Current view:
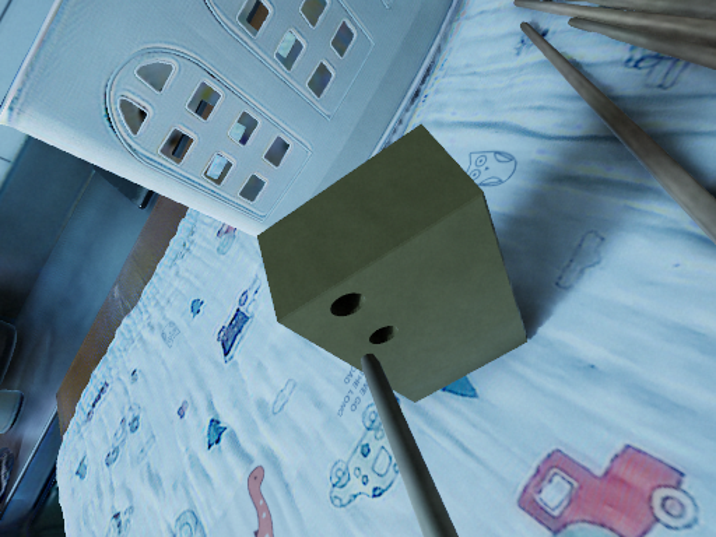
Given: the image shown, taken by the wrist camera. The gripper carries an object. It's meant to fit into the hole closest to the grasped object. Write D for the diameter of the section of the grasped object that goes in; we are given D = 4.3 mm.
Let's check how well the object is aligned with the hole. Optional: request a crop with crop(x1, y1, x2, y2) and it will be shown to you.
crop(250, 260, 490, 500)
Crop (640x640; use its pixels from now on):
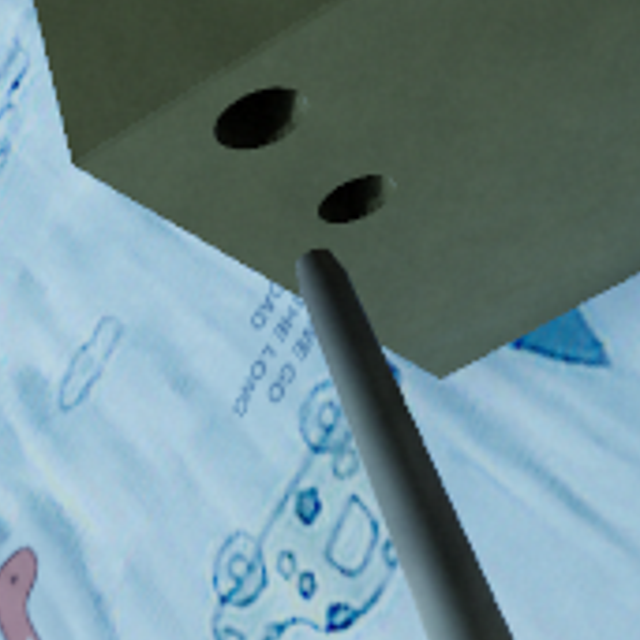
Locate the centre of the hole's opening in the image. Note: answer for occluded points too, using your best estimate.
(261, 119)
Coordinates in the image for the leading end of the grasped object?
(313, 259)
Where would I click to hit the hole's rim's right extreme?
(306, 101)
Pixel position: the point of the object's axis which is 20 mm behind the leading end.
(431, 546)
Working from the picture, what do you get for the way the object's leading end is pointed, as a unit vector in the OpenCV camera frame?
[-0.32, -0.68, 0.66]
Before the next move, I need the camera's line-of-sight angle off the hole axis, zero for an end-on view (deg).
56°
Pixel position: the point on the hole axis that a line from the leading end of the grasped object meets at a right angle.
(314, 253)
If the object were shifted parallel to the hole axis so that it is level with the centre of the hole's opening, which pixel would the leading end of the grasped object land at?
(260, 126)
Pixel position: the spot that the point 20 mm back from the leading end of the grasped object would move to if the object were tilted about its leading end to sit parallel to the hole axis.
(430, 551)
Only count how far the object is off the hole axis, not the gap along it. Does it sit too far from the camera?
Yes.
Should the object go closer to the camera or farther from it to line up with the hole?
Closer
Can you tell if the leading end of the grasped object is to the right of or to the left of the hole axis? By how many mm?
left, 0.2 mm
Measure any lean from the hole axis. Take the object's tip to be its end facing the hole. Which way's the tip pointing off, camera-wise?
Away from the camera.
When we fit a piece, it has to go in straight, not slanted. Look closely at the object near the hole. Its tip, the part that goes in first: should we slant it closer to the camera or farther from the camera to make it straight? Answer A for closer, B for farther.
A
